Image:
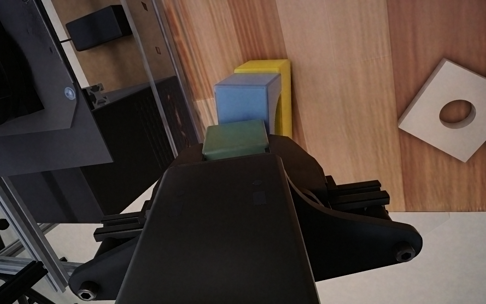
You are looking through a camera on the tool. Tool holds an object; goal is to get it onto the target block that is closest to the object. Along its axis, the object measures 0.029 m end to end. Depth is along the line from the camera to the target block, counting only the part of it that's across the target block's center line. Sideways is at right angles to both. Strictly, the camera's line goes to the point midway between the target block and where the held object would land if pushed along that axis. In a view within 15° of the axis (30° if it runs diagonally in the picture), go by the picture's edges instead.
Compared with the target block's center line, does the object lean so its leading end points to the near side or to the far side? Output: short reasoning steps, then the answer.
Leading end at [238, 146]
10 mm back along its center line: [238, 155]
If it were straight, that would be at [231, 154]
The difference has a component of 3.7 px to the near side
At about 1.65 px/mm, that's 3.7 / 1.65 = 2.2 mm
Its tail end leans asin(2.2 / 10) = 13° that way, so its leading end points to the far side
Answer: Far side
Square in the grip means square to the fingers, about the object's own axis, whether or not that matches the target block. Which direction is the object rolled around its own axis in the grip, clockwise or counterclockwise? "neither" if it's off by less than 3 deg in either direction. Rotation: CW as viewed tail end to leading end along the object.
neither
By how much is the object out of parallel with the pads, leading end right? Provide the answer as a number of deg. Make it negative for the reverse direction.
0
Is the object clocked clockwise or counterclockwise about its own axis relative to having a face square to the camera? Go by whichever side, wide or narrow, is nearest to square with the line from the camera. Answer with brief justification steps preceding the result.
Across its leading end, its midline runs from [211, 150] to [265, 142]
Square to the camera, that would run from [211, 147] to [266, 145]
So it's rolled about 6° counterclockwise
Answer: Counterclockwise
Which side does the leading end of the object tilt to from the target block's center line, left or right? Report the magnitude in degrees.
Left, 18 deg
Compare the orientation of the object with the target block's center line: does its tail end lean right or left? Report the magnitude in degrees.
Right, 18 deg
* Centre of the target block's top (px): [243, 140]
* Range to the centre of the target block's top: 16.9 cm
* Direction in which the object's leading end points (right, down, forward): [-0.03, -0.46, 0.89]
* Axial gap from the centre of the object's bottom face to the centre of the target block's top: 7.4 mm
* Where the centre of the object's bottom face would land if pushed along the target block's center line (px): [243, 140]
